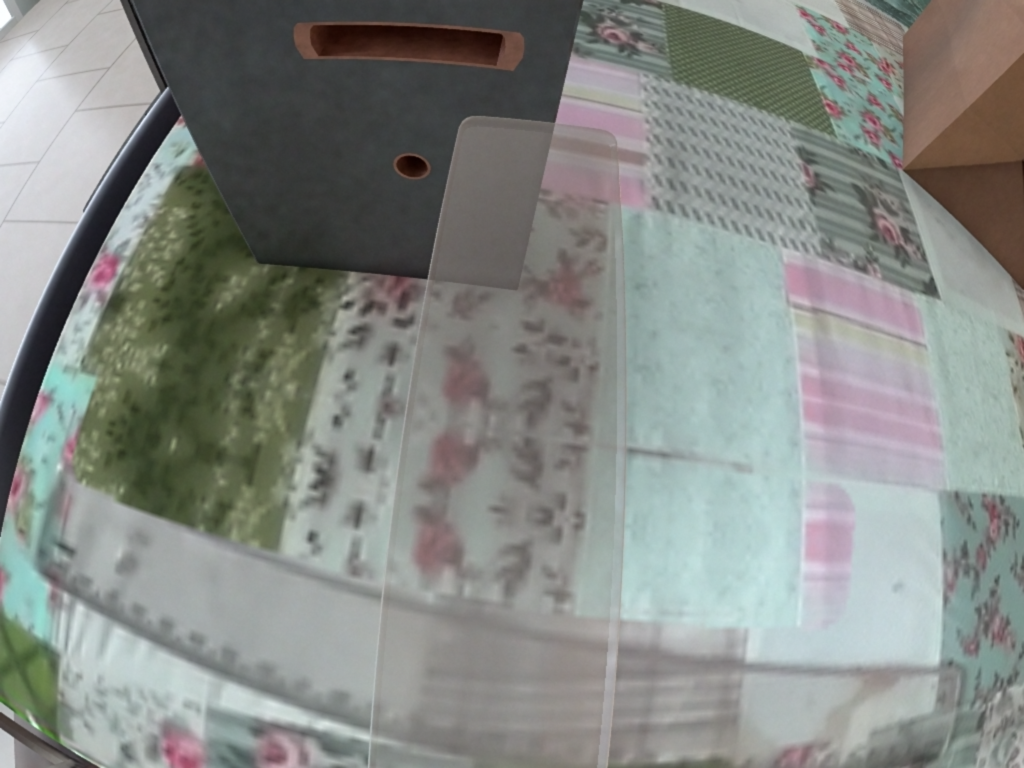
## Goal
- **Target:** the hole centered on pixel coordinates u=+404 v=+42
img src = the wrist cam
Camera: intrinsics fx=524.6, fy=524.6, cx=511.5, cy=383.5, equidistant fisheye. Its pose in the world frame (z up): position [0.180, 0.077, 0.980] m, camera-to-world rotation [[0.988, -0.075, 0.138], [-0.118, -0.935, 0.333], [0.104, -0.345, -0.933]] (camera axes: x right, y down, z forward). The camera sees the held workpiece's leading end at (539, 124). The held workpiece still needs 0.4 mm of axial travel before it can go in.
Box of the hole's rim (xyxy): [310, 24, 505, 64]
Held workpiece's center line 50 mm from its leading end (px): (521, 366)
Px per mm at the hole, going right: 5.7
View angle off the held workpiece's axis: 41 deg
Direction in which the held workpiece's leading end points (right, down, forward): [0.08, -0.94, 0.34]
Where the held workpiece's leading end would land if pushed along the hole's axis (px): (539, 122)
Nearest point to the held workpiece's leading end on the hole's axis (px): (403, 43)
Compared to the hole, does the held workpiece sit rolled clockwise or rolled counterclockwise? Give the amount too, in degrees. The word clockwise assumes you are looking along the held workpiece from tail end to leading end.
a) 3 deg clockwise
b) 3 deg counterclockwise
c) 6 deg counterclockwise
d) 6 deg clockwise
b
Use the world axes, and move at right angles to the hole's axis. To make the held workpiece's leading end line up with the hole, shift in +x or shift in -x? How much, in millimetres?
-x, 24.8 mm
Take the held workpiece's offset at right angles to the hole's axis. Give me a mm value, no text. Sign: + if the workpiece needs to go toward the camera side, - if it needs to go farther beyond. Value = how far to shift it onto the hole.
12.2
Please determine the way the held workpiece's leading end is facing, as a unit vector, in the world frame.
[0.19, 0.98, 0.01]
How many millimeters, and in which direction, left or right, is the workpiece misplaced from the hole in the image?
27.2 mm, right
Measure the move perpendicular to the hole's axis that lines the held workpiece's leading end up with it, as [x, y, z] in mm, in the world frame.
[-24.8, 5.4, 15.6]
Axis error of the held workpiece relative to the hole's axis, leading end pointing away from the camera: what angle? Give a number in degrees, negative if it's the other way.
-1
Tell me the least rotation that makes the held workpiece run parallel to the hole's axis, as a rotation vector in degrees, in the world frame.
[-1, 0, -1]
